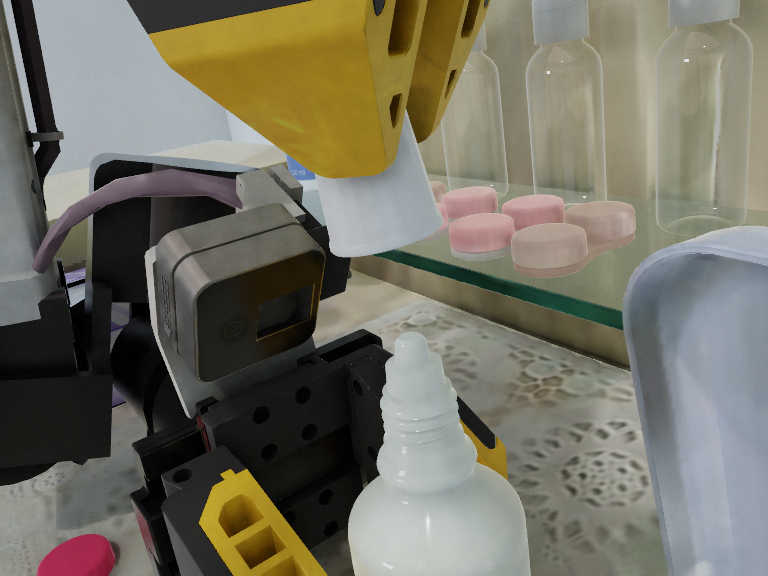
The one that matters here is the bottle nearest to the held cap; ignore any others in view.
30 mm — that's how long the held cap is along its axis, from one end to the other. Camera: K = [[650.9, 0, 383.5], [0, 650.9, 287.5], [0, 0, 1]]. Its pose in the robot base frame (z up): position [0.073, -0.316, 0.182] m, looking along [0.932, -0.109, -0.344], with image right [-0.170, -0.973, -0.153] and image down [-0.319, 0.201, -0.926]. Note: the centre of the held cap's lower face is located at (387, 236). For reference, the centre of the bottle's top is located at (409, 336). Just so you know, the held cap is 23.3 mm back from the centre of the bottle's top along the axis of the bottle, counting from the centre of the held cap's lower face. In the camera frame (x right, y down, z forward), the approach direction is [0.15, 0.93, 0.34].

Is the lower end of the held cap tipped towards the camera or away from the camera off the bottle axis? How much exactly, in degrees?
Towards, 2.7°

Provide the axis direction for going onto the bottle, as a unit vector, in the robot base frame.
[0.00, 0.00, -1.00]

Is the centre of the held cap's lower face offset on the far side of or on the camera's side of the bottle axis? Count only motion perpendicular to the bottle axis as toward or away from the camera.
Far side

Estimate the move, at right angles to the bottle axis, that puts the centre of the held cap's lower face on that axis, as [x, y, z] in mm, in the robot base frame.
[-1.1, -1.3, 0.0]

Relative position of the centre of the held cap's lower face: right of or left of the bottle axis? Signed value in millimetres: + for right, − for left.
-1

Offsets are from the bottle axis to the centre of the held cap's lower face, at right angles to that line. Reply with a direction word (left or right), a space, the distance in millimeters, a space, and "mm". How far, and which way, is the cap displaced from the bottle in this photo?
left 1 mm

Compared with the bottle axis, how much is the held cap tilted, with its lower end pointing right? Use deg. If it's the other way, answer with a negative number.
6.3
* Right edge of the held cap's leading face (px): (443, 221)
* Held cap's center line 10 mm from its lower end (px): (374, 191)
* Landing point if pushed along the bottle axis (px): (402, 335)
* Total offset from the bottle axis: 2 mm
